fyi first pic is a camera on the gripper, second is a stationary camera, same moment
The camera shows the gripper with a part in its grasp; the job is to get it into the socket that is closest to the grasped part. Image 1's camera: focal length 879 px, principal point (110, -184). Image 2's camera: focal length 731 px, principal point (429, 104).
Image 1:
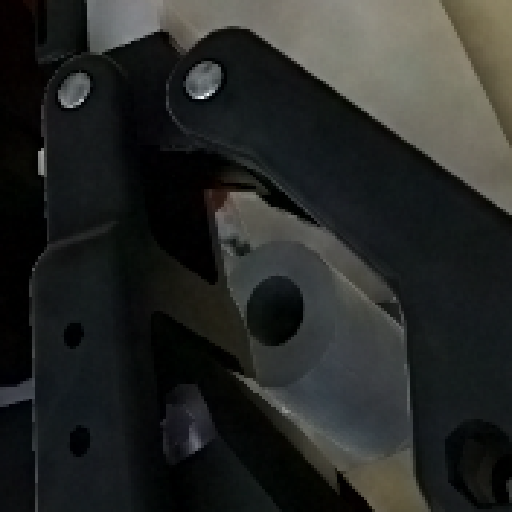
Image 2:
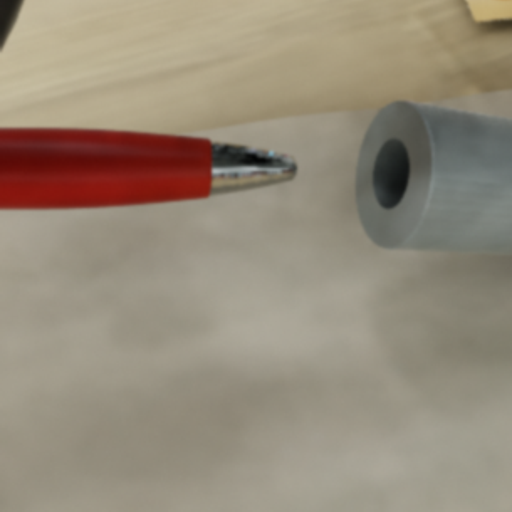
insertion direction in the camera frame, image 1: [0.60, 0.65, 0.46]
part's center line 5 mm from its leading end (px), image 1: (230, 232)
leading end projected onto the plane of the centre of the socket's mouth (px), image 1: (285, 283)
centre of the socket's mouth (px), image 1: (274, 310)
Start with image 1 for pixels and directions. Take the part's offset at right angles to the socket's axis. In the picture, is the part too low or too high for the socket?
It's too high in the picture.
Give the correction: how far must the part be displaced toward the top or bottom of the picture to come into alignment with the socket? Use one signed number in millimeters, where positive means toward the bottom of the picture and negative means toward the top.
+5.4 mm
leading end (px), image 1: (242, 248)
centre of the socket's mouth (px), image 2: (390, 173)
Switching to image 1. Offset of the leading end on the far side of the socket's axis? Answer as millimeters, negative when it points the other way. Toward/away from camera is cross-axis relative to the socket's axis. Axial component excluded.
0.8
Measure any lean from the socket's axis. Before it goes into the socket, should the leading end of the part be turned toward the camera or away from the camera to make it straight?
away
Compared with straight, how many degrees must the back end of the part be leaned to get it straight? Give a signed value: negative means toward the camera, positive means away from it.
-6°
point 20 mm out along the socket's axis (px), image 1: (220, 269)
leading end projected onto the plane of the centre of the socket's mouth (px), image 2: (375, 176)
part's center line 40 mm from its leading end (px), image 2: (48, 168)
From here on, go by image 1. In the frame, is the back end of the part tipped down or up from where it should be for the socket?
up
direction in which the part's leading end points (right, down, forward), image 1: [0.51, 0.80, 0.31]
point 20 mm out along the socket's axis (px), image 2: (291, 163)
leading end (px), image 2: (295, 168)
